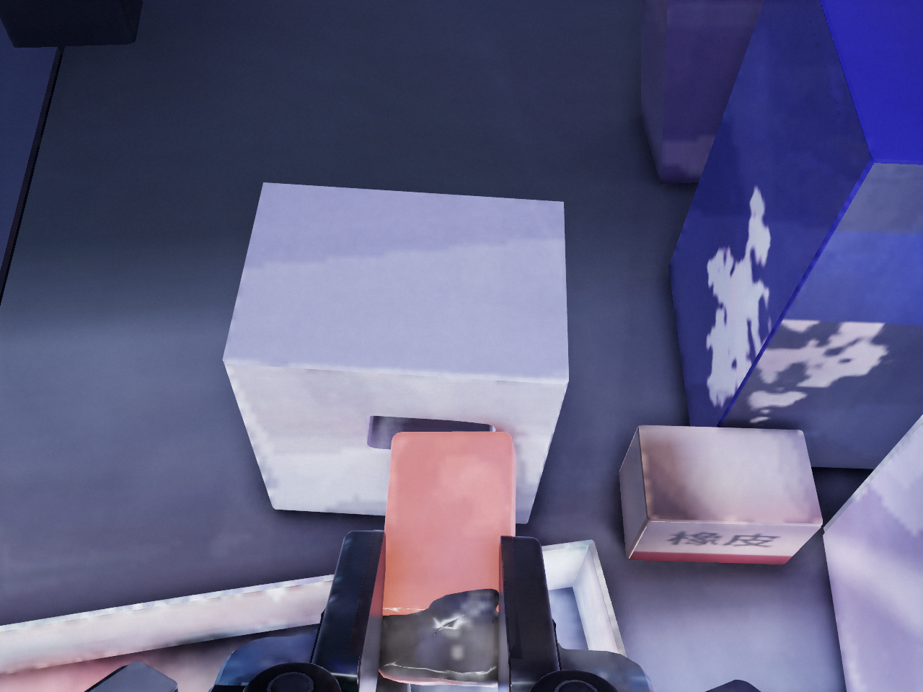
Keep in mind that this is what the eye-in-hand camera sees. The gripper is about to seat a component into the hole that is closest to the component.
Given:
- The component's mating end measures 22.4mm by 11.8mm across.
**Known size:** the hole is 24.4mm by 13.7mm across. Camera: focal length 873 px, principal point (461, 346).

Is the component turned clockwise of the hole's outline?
No.

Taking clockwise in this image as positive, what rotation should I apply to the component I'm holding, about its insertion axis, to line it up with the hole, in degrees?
+10°

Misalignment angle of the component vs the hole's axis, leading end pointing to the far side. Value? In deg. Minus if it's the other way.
-7

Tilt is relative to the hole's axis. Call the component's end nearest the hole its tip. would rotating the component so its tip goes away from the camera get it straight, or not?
yes

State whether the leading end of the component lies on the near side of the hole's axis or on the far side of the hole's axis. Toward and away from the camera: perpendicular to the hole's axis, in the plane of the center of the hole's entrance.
Near side

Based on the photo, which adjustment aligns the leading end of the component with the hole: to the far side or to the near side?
Far side

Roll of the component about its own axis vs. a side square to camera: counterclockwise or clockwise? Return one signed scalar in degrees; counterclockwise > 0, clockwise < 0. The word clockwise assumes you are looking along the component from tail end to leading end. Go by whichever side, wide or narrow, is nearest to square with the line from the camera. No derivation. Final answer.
9

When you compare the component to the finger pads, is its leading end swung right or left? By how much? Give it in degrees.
1 deg right
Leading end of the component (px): (455, 439)
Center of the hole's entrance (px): (430, 436)
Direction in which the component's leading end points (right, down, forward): [0.04, -0.89, 0.45]
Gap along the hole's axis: 1.0 mm
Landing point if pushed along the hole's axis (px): (455, 434)
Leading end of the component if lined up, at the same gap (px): (429, 440)
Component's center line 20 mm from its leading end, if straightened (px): (449, 540)
